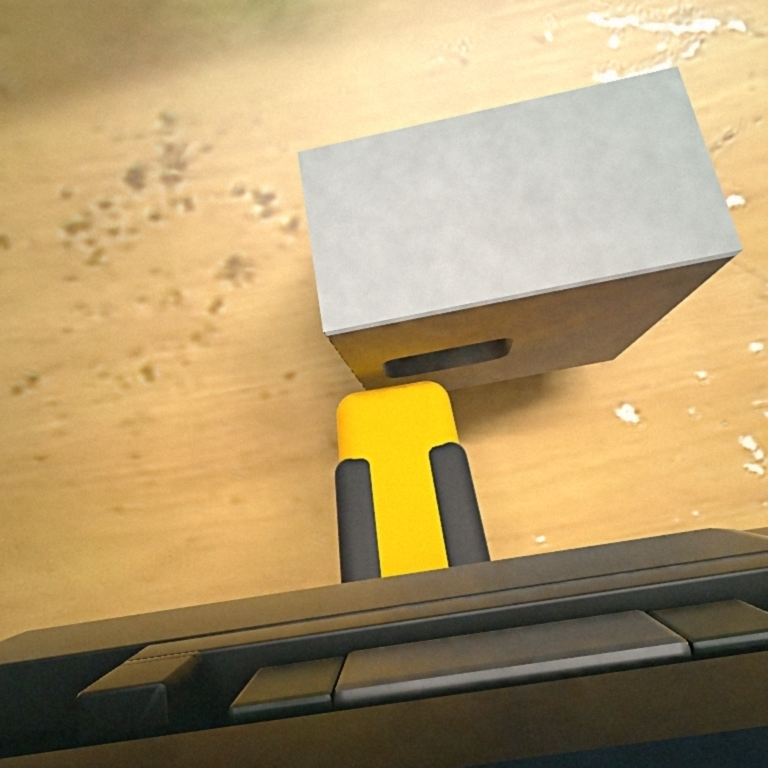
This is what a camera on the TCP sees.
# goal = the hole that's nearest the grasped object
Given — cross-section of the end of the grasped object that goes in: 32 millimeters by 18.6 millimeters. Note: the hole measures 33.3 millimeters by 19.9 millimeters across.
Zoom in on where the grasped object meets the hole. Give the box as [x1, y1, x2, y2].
[170, 290, 560, 680]
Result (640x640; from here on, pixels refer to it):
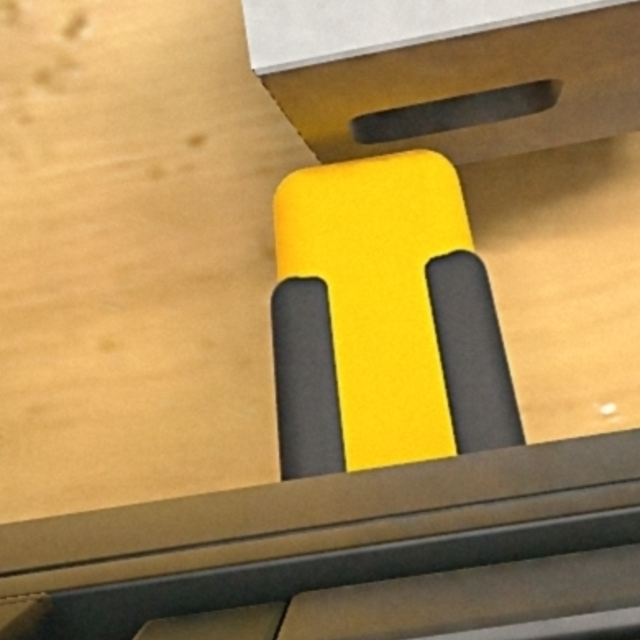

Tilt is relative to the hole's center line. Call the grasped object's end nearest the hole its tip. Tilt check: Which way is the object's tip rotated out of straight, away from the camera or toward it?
The tip is rotated 22° away from the camera.
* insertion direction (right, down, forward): [-0.16, -0.96, 0.23]
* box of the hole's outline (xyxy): [343, 75, 567, 148]
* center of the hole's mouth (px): [454, 114]

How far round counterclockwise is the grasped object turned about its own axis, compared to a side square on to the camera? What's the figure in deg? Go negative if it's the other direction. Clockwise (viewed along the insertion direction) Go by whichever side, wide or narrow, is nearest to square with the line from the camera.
2
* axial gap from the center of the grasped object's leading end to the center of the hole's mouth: 5.3 mm
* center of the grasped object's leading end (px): [363, 175]
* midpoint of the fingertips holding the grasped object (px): [430, 622]

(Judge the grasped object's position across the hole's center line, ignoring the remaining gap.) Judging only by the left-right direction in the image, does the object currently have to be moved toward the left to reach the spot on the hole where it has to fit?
No

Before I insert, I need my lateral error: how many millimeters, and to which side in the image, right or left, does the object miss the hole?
16.2 mm, left
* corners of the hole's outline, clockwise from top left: [343, 118], [567, 75], [552, 111], [357, 148]
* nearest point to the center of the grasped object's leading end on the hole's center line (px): [460, 146]

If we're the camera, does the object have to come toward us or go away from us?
toward us

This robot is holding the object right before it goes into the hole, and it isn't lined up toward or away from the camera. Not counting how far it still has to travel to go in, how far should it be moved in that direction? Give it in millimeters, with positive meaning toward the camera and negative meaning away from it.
+8.3 mm
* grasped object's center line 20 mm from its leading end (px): [379, 282]
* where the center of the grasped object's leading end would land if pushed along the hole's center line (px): [358, 145]
